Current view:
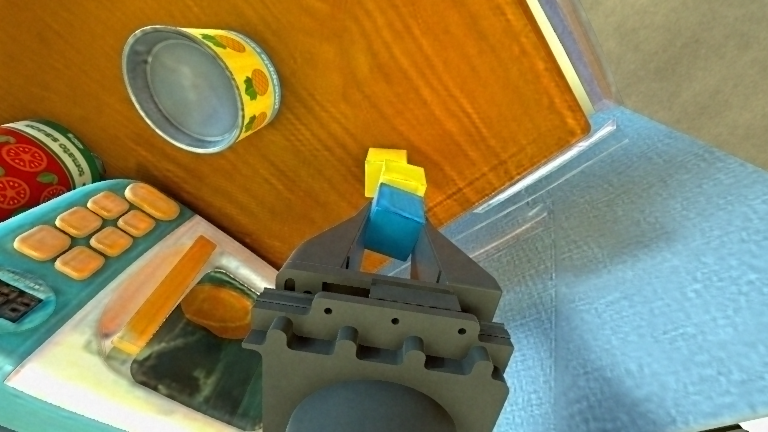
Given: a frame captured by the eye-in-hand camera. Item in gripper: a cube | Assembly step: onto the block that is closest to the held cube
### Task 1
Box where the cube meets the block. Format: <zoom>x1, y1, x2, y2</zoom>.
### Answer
<zoom>310, 140, 440, 270</zoom>
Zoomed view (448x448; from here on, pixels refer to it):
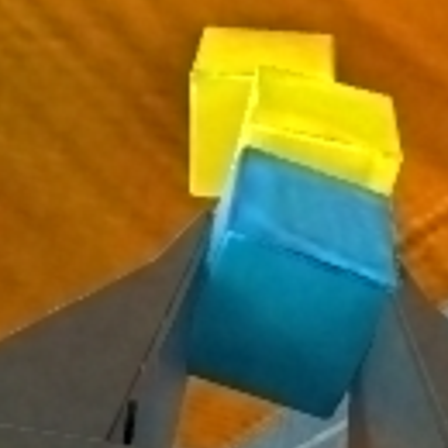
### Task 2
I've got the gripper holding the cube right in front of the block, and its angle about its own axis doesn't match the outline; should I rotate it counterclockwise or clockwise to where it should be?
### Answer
Rotate it 8° counterclockwise.
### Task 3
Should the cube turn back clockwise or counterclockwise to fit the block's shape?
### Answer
counterclockwise
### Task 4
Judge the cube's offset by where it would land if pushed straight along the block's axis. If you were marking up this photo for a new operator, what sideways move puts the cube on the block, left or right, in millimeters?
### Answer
Right, 2.4 mm
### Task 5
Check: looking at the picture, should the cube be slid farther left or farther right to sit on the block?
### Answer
Farther right
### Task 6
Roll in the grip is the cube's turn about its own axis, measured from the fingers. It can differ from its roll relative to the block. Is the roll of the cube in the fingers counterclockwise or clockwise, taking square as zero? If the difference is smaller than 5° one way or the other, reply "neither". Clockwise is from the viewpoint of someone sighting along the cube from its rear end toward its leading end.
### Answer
Clockwise
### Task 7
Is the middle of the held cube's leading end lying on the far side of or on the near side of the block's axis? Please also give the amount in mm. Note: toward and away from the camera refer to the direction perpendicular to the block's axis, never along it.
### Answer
Far side, 2.9 mm
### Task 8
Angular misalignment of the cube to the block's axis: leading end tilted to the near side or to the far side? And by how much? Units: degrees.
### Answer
Near side, 1°
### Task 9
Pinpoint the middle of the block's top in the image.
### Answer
(303, 214)
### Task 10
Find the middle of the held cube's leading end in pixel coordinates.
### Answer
(289, 235)
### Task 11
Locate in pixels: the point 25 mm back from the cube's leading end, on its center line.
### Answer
(283, 315)
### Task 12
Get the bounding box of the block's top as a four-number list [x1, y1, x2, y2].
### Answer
[211, 120, 404, 298]
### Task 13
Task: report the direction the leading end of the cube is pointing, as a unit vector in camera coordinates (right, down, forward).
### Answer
[0.07, -0.54, 0.84]
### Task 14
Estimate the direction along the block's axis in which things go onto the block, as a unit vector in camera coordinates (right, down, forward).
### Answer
[0.07, -0.52, 0.85]
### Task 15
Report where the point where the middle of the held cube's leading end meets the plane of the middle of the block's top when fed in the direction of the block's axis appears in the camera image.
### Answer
(290, 227)
